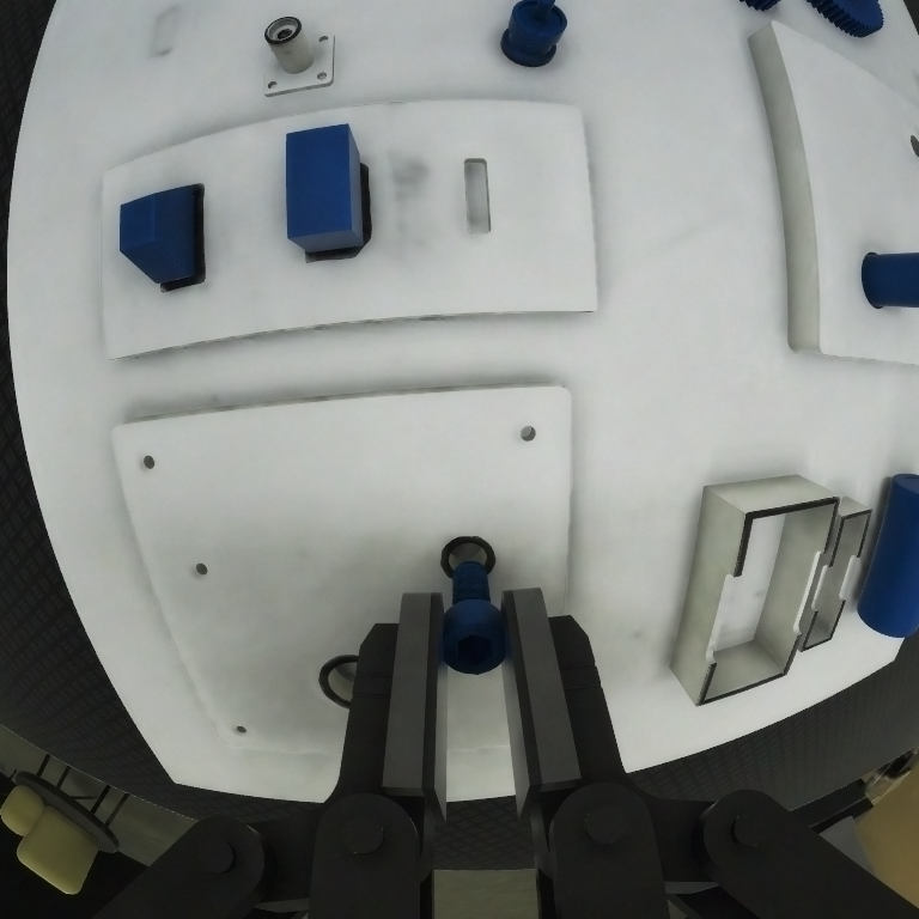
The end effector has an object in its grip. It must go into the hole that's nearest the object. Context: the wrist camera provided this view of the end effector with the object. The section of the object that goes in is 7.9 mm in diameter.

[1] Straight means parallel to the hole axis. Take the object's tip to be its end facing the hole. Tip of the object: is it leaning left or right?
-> Right.

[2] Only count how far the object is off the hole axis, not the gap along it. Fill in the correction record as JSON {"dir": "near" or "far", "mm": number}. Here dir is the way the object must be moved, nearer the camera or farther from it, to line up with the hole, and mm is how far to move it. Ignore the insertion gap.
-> {"dir": "near", "mm": 3}

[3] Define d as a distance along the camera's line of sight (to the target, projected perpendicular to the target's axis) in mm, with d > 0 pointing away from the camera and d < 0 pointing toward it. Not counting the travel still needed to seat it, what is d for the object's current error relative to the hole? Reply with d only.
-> 3
